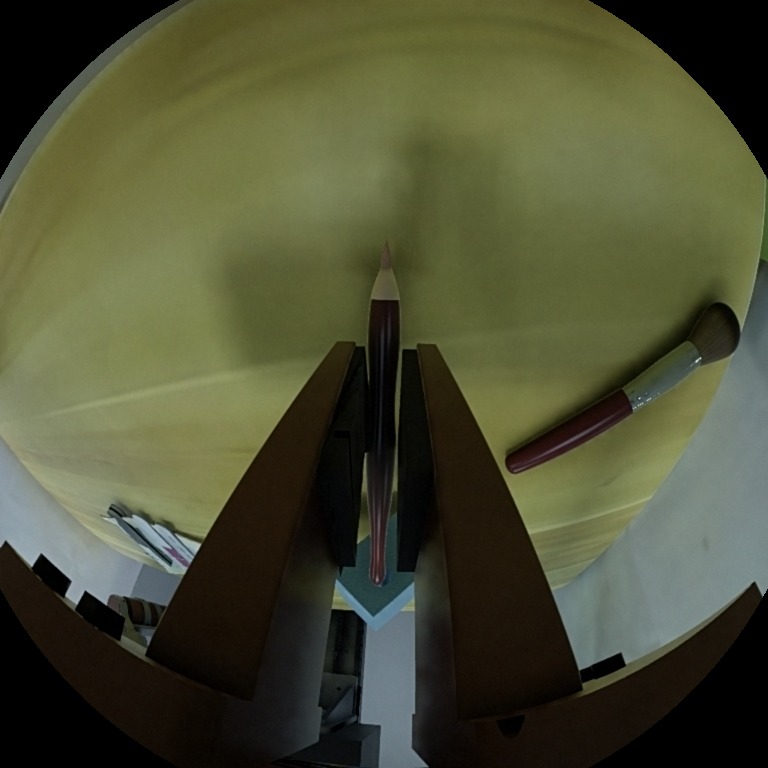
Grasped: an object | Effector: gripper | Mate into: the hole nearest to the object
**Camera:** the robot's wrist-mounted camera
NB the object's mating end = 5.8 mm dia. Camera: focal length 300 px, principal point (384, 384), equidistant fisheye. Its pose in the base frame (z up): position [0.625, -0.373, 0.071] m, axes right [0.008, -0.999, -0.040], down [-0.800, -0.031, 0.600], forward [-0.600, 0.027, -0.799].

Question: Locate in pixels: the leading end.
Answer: (377, 585)
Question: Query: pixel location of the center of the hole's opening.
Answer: (379, 576)
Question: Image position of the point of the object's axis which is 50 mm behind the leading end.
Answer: (379, 483)
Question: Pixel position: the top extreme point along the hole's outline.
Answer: (379, 566)
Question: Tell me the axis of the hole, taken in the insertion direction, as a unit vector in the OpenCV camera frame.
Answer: [-0.01, 0.80, 0.60]
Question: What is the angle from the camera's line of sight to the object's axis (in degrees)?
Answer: 34 degrees
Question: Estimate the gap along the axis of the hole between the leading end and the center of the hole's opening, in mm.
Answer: 17.8 mm
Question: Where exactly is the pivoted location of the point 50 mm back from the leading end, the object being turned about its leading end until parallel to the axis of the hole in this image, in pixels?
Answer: (374, 533)
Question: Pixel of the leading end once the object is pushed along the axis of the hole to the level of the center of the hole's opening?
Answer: (377, 595)
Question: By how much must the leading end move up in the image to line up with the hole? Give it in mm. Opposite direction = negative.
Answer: 9.0
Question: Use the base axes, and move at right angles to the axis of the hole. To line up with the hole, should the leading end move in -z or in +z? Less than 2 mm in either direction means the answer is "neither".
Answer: -z
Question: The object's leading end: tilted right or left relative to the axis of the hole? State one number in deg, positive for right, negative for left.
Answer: -1
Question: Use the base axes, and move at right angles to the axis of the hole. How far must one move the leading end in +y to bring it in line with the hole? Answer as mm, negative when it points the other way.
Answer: -0.6
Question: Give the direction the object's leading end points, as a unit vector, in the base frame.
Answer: [-0.95, 0.01, 0.33]
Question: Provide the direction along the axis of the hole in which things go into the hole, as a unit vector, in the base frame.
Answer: [-1.00, 0.00, 0.00]
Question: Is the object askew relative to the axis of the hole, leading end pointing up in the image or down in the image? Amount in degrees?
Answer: down, 19 degrees
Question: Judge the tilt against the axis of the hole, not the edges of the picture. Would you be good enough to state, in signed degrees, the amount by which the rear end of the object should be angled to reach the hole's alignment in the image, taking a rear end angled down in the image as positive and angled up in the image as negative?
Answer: +19°
